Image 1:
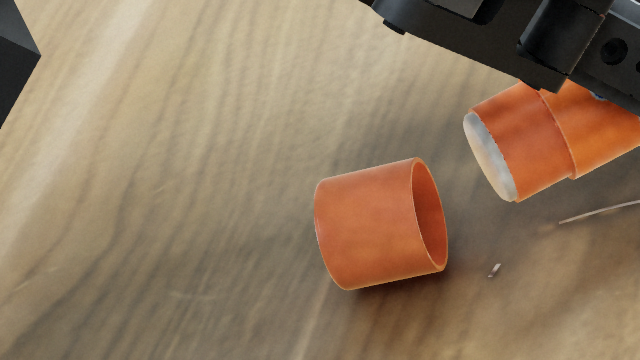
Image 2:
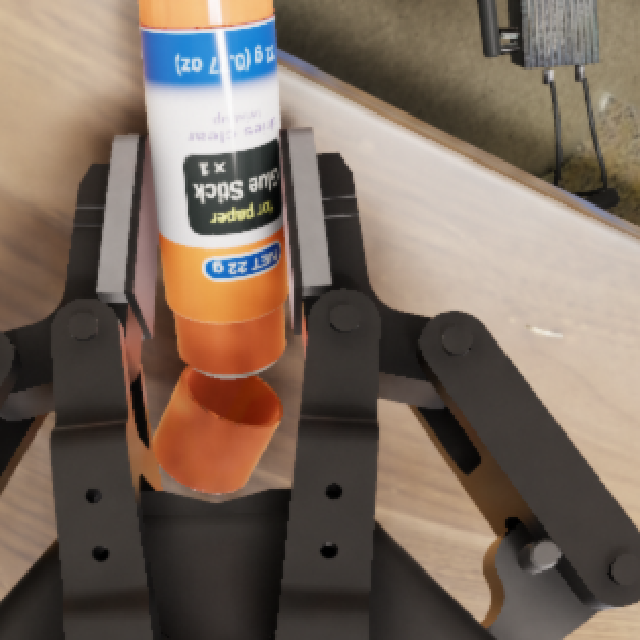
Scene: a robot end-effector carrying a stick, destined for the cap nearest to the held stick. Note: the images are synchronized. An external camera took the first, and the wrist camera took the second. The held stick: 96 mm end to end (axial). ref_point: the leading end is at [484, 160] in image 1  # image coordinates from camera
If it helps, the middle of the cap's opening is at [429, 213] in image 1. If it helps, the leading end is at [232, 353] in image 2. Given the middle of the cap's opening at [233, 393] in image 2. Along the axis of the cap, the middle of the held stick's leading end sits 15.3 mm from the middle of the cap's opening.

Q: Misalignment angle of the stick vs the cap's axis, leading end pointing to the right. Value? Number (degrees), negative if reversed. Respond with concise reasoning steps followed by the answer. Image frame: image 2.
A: Leading end at [232, 353]
50 mm back along its center line: [216, 153]
If it were straight, that would be at [319, 166]
The difference has a component of 96.8 px to the left
At about 4.7 px/mm, that's 96.8 / 4.7 = 20.6 mm
Its rear end leans asin(20.6 / 50) = 24° that way, so its leading end points to the right
Final answer: 24
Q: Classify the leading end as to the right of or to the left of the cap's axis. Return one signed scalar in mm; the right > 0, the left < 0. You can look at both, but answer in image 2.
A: -4.3
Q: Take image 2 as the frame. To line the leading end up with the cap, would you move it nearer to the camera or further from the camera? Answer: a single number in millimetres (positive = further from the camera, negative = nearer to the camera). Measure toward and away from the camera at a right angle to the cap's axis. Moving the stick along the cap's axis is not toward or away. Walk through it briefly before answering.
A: Image 2: leading end at [232, 353], cap at [233, 393]
Image 1: leading end at [484, 160], cap at [429, 213]
Let g be the gap along the axis, d the offset away from image 2's camera, and s the offset to the right in image 2
s ≈ -4.3 mm
In image 2 it looks 8.6 mm out along the axis: 0.85 g + 0.52 d + 0.01 s = 8.6
In image 1 it looks -9.4 mm across the axis (down is positive): 0.95 d + 0.3 s = -9.4
Solving: g = 15.4 mm, d = -8.5 mm
Final answer: 8.5
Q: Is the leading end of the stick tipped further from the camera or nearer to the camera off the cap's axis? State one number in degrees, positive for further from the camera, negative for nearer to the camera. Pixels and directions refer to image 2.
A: 9
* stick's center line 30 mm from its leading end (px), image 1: [596, 101]
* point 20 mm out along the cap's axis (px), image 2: [263, 330]
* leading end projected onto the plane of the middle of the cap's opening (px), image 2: [209, 402]
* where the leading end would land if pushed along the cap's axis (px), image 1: [422, 174]
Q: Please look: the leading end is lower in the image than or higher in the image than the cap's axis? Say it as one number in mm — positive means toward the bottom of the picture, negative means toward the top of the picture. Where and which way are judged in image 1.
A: -9.4
